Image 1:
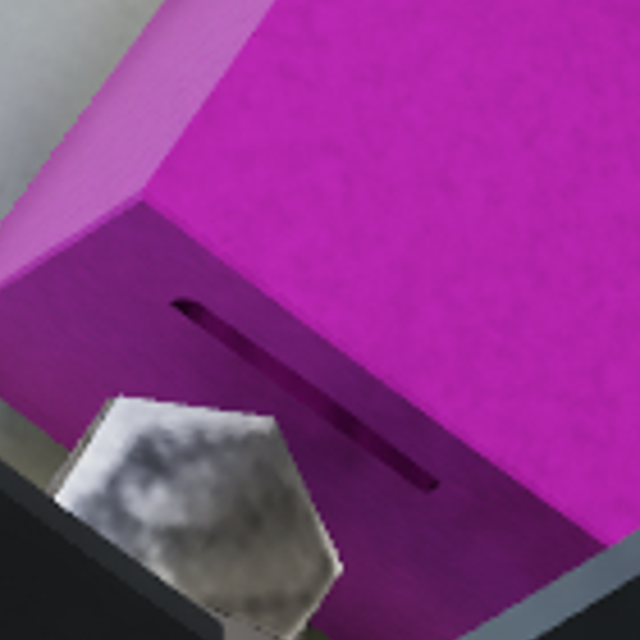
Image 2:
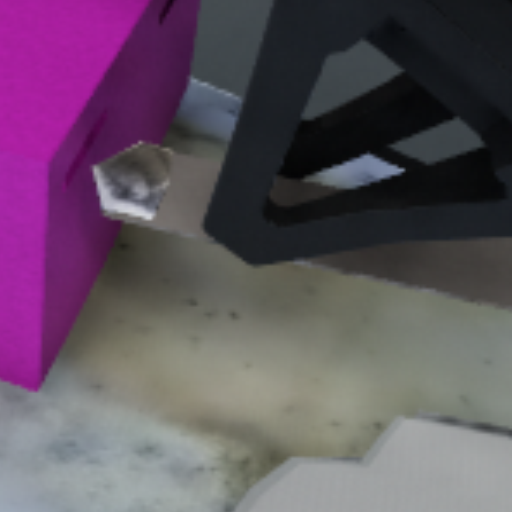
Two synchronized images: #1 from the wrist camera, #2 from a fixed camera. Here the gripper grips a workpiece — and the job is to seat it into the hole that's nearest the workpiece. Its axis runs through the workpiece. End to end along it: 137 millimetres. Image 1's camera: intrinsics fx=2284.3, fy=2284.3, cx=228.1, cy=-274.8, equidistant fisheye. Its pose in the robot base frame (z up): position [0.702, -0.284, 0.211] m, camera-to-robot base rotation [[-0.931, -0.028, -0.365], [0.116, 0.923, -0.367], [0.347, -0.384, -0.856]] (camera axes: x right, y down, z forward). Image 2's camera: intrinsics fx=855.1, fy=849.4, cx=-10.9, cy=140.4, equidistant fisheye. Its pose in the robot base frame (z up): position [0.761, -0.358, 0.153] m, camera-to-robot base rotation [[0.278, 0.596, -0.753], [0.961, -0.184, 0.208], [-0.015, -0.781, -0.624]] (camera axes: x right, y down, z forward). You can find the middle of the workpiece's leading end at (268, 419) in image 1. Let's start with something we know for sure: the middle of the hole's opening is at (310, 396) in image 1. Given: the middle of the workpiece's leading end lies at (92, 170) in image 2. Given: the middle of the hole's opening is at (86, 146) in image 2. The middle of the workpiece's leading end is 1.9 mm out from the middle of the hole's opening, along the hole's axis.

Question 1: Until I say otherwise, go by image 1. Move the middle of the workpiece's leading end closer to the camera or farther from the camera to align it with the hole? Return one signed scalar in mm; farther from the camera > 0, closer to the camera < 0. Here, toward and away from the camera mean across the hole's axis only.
-5.5
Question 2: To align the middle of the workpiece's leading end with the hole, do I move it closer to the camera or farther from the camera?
Closer
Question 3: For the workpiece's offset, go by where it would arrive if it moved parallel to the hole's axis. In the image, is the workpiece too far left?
Yes
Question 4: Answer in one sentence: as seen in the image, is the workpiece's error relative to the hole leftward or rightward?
Its error is leftward.
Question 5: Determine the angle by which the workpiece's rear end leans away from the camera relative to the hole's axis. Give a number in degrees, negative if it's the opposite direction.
-3.5
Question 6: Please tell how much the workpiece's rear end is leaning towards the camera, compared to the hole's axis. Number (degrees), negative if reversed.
3.5
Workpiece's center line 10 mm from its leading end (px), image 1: (208, 513)
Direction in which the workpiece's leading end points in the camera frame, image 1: [0.50, -0.65, 0.57]
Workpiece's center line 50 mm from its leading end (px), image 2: (314, 221)
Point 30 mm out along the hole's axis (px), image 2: (219, 182)
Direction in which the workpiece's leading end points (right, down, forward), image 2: [-0.90, -0.21, 0.38]
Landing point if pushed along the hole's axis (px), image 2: (84, 167)
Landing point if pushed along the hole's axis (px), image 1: (280, 401)
